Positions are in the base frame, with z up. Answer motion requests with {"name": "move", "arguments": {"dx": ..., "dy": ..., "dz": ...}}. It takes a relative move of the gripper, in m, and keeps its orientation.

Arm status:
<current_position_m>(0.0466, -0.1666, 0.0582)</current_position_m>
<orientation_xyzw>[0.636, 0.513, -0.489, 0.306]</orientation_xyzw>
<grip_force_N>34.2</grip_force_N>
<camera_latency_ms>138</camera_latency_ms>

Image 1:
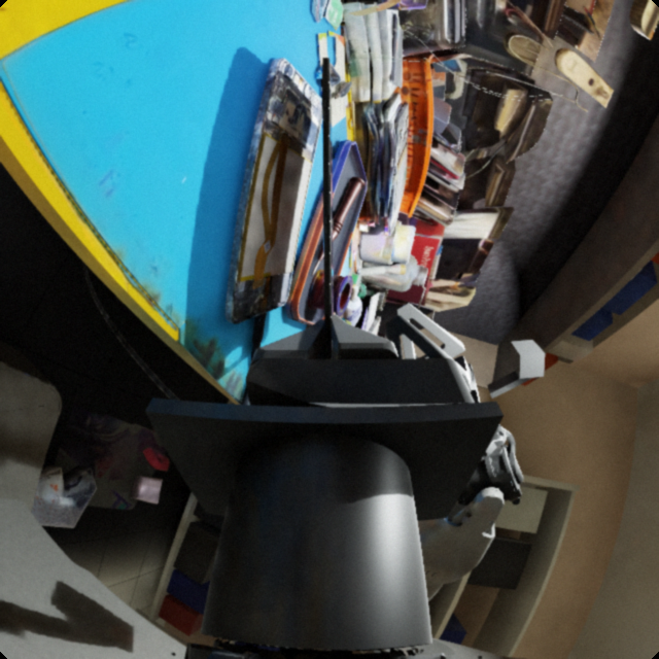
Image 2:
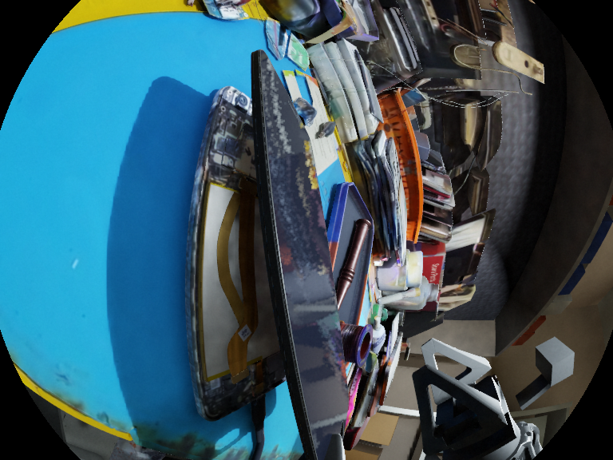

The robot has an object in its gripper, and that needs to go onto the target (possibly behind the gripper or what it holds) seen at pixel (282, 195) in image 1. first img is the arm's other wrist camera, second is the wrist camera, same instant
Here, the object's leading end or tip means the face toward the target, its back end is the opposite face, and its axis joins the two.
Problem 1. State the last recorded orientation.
[0.636, 0.513, -0.489, 0.306]

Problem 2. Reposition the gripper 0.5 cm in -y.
{"name": "move", "arguments": {"dx": 0.0000, "dy": -0.0050, "dz": 0.0000}}
